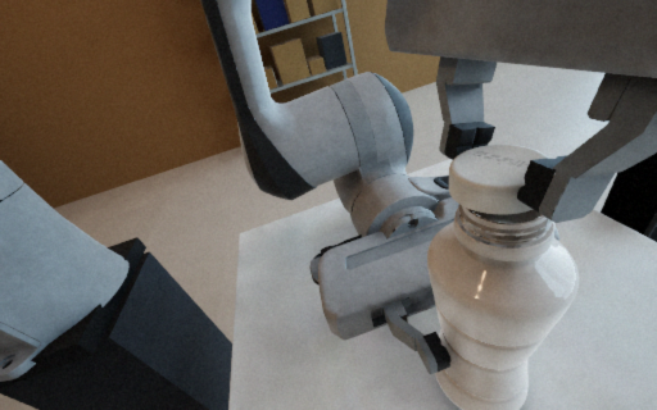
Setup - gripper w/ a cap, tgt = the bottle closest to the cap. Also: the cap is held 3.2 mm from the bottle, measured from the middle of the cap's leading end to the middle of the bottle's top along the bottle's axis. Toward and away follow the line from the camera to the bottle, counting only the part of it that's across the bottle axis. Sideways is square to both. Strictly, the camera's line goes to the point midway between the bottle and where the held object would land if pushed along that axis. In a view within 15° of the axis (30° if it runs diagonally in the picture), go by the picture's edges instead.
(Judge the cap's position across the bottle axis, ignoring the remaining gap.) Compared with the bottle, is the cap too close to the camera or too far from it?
Too far
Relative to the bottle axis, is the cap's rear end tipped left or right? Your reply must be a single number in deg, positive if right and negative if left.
-1.0
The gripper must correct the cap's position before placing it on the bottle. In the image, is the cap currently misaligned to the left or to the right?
To the left
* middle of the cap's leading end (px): (495, 188)
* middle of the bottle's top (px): (504, 200)
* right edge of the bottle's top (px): (552, 204)
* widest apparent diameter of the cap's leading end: 101 px
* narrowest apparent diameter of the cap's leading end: 49 px
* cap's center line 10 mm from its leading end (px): (497, 169)
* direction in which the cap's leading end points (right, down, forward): [0.25, 0.79, 0.56]
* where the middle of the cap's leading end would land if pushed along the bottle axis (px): (494, 194)
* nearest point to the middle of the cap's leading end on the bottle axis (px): (505, 194)
